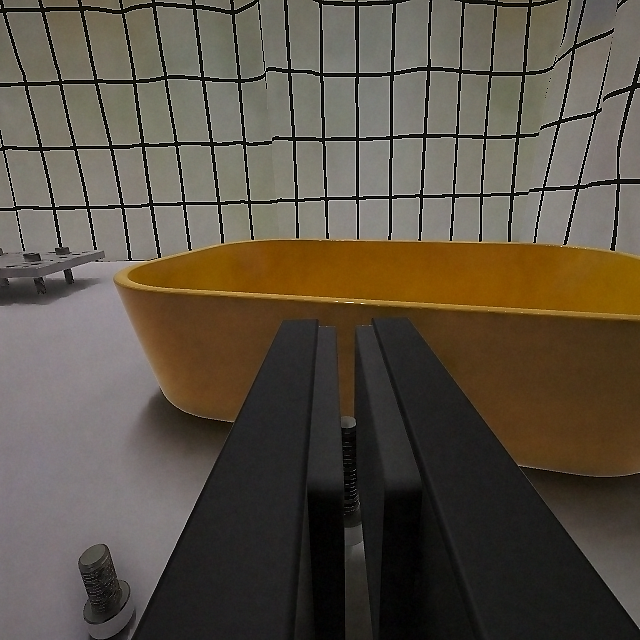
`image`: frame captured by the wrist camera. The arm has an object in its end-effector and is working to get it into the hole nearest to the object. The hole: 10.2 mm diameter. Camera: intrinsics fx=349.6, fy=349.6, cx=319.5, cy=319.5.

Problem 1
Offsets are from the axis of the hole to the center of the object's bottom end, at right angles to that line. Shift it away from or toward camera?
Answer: Away
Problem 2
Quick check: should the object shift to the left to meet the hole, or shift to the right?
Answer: It should shift to the left.
